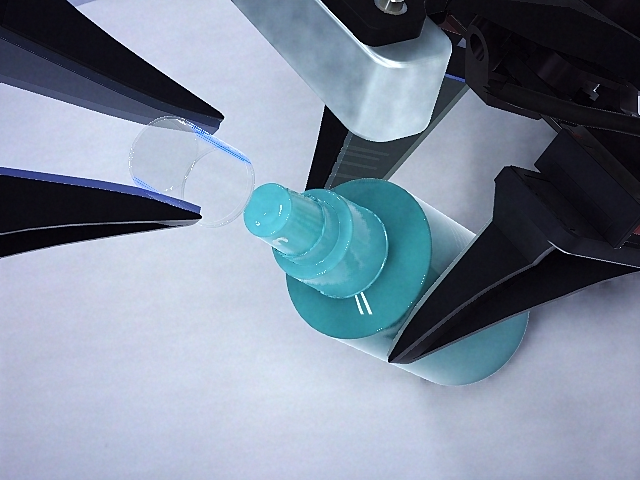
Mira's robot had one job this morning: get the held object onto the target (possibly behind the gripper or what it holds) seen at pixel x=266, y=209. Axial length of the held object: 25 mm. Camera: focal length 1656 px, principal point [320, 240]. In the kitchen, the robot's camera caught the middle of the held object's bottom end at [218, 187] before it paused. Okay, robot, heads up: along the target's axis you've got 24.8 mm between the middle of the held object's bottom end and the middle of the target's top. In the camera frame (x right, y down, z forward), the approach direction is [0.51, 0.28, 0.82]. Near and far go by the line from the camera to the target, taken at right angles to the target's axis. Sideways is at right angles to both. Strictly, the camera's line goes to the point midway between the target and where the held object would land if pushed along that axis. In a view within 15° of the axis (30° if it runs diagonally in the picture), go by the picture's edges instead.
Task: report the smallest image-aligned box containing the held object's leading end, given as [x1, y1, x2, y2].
[181, 147, 255, 227]
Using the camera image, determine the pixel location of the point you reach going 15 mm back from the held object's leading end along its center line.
[185, 168]
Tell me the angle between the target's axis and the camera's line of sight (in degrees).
37
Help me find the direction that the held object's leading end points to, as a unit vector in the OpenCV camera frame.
[0.46, 0.27, 0.85]
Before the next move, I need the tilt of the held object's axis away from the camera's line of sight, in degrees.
36
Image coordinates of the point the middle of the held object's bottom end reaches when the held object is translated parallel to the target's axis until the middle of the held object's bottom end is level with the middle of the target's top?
[272, 216]
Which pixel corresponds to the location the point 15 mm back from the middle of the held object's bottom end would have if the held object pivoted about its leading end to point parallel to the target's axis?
[182, 167]
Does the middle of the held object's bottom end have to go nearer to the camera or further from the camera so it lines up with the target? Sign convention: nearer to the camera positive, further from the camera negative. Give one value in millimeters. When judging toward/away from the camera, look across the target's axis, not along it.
-2.8
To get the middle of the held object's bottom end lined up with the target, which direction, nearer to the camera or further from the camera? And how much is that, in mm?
2.8 mm further
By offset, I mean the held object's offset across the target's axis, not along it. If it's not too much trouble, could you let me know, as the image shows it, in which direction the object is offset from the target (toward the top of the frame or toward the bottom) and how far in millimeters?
Toward the bottom of the frame, 0.9 mm
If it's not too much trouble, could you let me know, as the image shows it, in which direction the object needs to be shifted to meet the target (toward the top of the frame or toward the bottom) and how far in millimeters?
Toward the top of the frame, 0.9 mm
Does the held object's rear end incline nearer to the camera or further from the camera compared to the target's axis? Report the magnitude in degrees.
3° nearer
